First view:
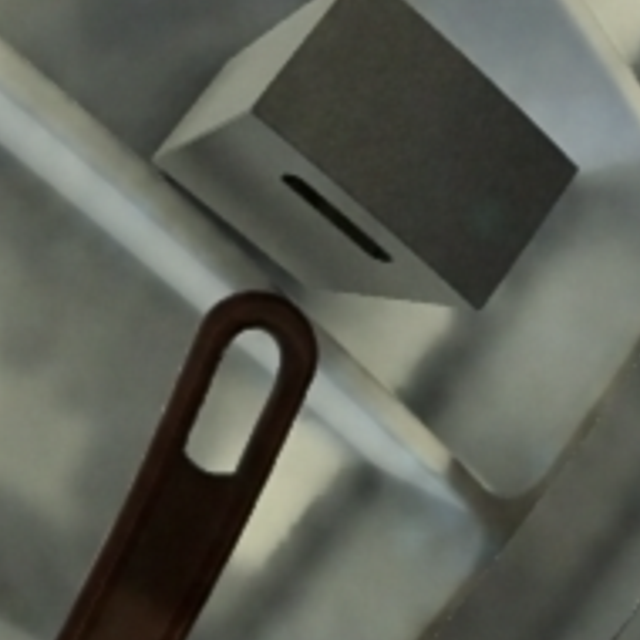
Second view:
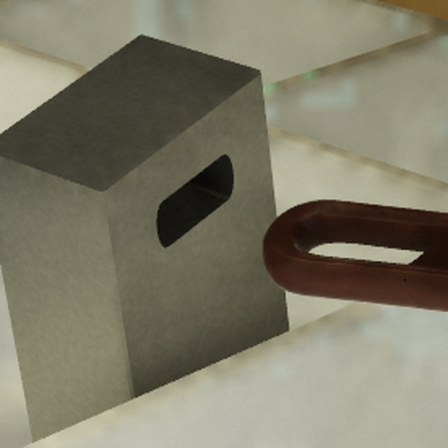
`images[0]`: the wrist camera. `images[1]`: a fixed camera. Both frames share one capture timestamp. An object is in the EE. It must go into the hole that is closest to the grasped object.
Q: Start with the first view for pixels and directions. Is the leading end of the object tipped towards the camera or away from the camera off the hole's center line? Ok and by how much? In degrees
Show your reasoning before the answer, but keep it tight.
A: If it were straight, the object would be seen about 82° from end-on
It's seen about 82° from end-on
Its rear end leans 82 - 82 = 0°
Final answer: 0°
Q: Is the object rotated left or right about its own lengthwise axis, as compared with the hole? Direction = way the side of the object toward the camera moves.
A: Left
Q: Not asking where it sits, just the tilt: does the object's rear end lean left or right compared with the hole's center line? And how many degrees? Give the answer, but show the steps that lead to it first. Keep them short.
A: Leading end at [281, 295]
50 mm back along its center line: [146, 585]
If it were straight, that would be at [87, 548]
The difference has a component of 69.6 px right
At about 6.34 px/mm, that's 69.6 / 6.34 = 11.0 mm
Its rear end leans asin(11.0 / 50) = 13° that way, so its leading end points left
Final answer: 13° right
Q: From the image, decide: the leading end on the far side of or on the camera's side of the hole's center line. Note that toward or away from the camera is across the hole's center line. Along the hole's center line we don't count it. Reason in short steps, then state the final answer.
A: The first view: leading end at [281, 295], hole at [337, 218]
The second view: leading end at [267, 240], hole at [195, 200]
Let g be the gap along the axis, d the offset away from the first view's camera, and s the offset to the right in the first view
s ≈ 0.3 mm
In the first view it looks 15.0 mm out along the axis: 0.97 g + 0.23 d = 15.0
In the second view it looks 2.4 mm across the axis (down is positive): 0.56 d - 0.83 s = 2.4
Solving: g = 14.3 mm, d = 4.7 mm
Final answer: Far side
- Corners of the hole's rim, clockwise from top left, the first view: [275, 175], [293, 171], [399, 263], [376, 262]
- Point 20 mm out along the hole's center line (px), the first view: [259, 320]
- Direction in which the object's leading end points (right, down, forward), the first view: [0.42, -0.91, -0.05]
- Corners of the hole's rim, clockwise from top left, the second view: [153, 208], [230, 148], [236, 193], [160, 253]
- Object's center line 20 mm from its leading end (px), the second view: [373, 254]
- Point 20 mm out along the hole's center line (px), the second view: [286, 232]
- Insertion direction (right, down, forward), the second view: [-0.74, -0.27, 0.61]
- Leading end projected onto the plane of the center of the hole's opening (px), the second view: [203, 218]
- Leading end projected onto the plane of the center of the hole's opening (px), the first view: [334, 225]
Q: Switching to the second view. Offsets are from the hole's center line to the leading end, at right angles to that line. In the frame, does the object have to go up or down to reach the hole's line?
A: It has to go up in the frame.
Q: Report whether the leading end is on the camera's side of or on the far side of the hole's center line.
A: Far side
